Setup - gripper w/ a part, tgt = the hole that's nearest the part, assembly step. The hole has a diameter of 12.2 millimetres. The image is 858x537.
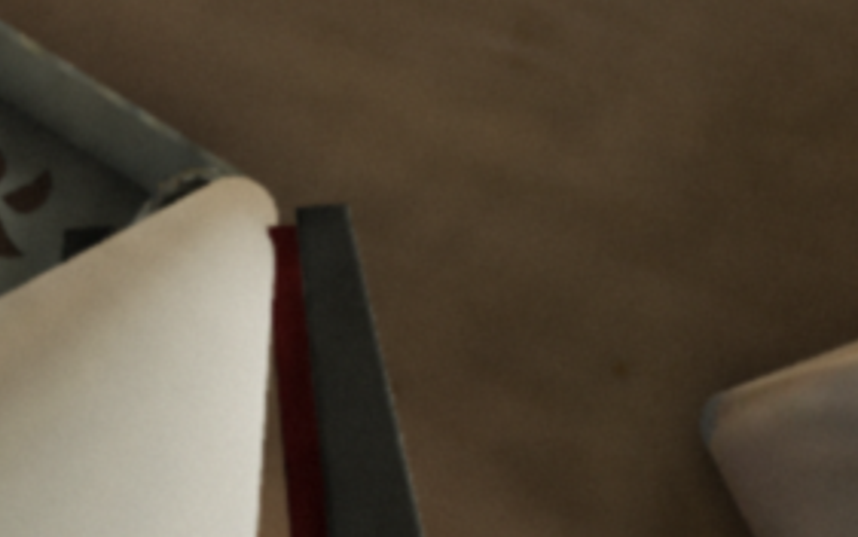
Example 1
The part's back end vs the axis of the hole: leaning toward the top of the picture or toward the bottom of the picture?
Down
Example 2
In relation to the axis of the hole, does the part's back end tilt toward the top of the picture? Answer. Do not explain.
No
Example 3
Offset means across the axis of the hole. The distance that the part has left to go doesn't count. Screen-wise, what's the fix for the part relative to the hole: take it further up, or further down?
Take it further up on the screen.
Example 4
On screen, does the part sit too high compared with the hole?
No
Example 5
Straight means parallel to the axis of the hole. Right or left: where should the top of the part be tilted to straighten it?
right
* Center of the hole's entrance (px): [201, 216]
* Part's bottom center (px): [234, 218]
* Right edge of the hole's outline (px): [242, 217]
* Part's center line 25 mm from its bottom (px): [227, 228]
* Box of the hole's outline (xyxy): [161, 177, 241, 257]
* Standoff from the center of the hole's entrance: 10.4 mm
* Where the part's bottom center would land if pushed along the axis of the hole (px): [218, 234]
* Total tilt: 22 degrees
